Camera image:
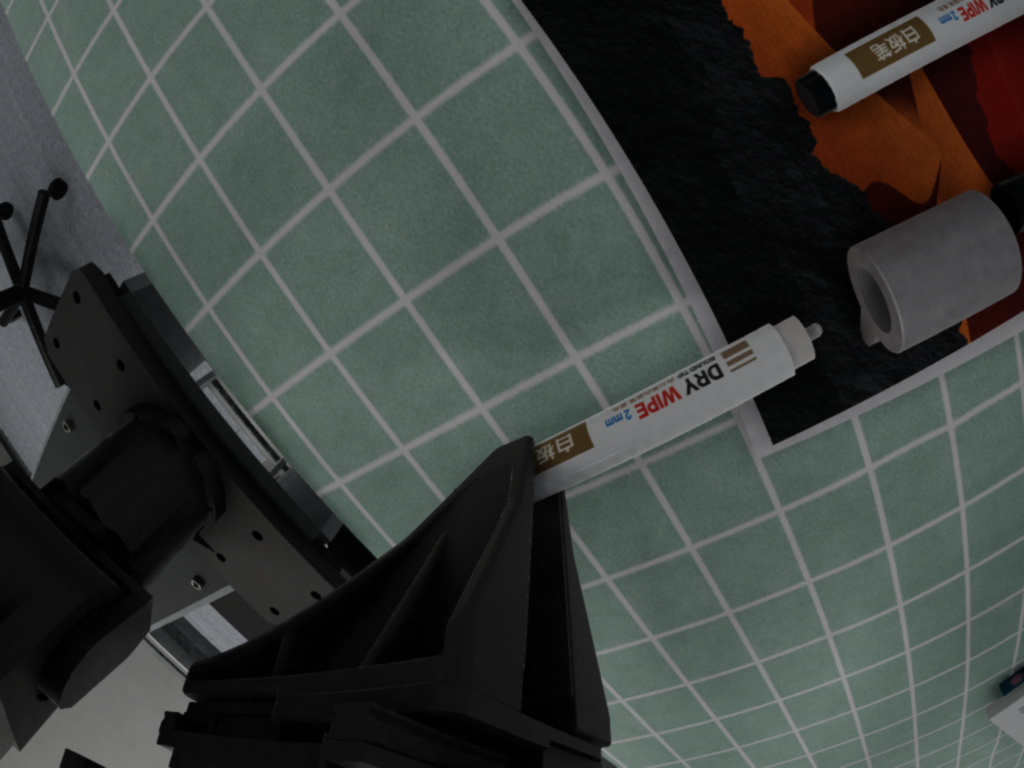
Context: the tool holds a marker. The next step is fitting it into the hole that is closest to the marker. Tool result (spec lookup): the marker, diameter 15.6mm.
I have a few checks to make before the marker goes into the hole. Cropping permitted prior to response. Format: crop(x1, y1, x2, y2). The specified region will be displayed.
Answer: crop(570, 150, 890, 470)
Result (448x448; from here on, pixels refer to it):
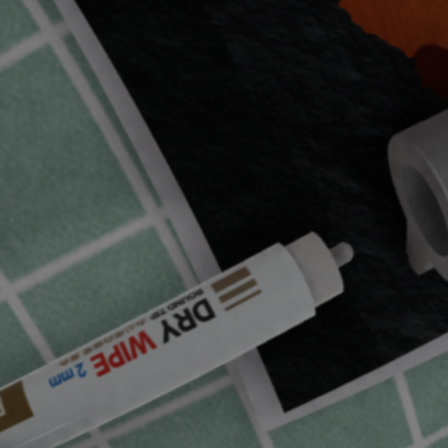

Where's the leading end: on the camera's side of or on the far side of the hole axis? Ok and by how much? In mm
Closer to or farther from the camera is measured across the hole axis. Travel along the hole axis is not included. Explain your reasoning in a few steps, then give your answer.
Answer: Leading end at (351, 248), hole at (425, 210)
Gap along the axis ≈ 17.5 mm
Pushed straight in, it lands at (426, 212)
Its miss has a component of 0.1 px away from the camera
Scale that way ≈ 1.45 px/mm
Offset = 0.1 / 1.45 = 0.1 mm
Answer: Far side, 0.1 mm

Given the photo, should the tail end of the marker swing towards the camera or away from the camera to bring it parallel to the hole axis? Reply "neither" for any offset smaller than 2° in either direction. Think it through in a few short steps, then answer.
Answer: If it were straight, the marker would be seen about 79° from end-on
It's seen about 74° from end-on
Its tail end leans 79 - 74 = 5° towards the camera, so its leading end points away from the camera
Answer: Away

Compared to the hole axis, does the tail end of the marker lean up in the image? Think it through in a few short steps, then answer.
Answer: Leading end at (351, 248)
50 mm back along its center line: (130, 366)
If it were straight, that would be at (125, 351)
The difference has a component of 15.8 px down in the image
At about 5.09 px/mm, that's 15.8 / 5.09 = 3.1 mm
Its tail end leans asin(3.1 / 50) = 4° that way, so its leading end points up in the image
Answer: No
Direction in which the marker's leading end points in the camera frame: [0.85, -0.45, -0.28]
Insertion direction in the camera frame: [0.84, -0.40, -0.37]
